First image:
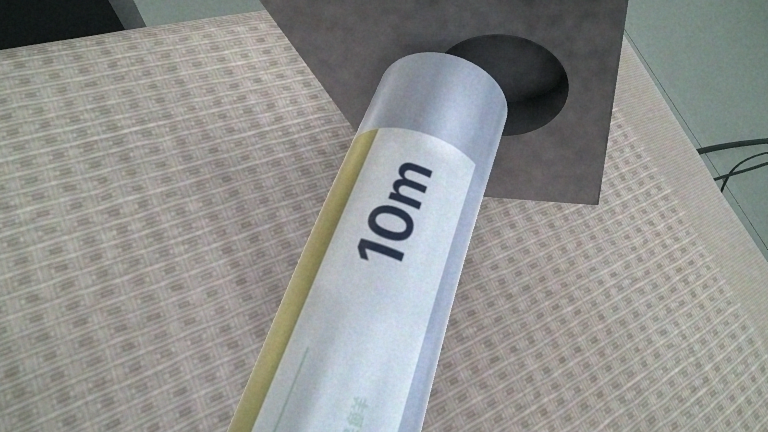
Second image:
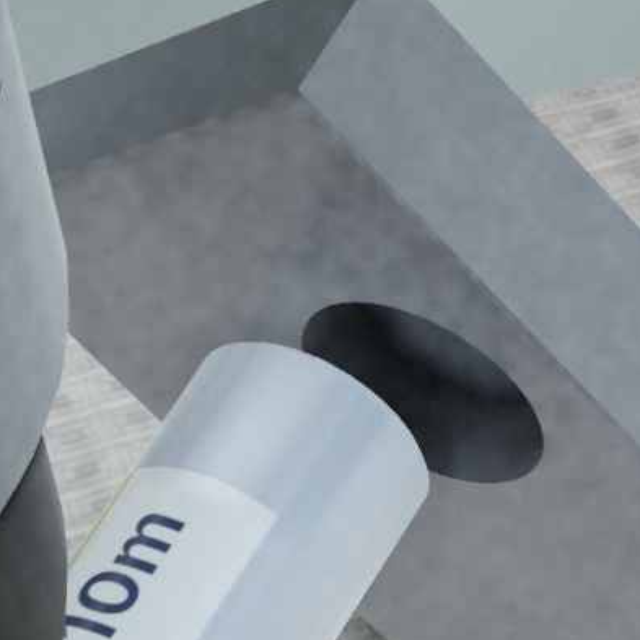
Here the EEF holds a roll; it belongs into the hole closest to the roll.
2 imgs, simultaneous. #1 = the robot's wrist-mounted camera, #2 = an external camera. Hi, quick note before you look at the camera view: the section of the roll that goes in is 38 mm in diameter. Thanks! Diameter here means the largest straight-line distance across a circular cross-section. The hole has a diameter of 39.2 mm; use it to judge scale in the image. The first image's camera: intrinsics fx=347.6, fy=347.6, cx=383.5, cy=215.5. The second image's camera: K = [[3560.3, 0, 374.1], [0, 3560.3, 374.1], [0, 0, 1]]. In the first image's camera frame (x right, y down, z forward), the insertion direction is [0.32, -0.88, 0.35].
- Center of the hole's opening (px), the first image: x=494, y=93
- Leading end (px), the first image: x=441, y=103
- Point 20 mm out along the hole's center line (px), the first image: x=479, y=148
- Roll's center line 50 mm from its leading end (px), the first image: x=385, y=260
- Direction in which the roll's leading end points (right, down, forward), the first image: [0.33, -0.87, 0.36]
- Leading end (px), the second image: x=318, y=423
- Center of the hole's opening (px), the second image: x=421, y=394
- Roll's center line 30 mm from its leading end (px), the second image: x=217, y=580
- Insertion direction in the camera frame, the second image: [0.45, -0.74, 0.50]
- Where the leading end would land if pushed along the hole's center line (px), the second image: x=343, y=382
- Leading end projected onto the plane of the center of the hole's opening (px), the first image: x=448, y=83

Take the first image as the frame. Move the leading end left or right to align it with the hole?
Right

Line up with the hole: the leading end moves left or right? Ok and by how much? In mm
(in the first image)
Right, 14 mm

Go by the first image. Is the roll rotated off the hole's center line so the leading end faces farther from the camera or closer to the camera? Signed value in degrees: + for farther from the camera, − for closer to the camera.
0
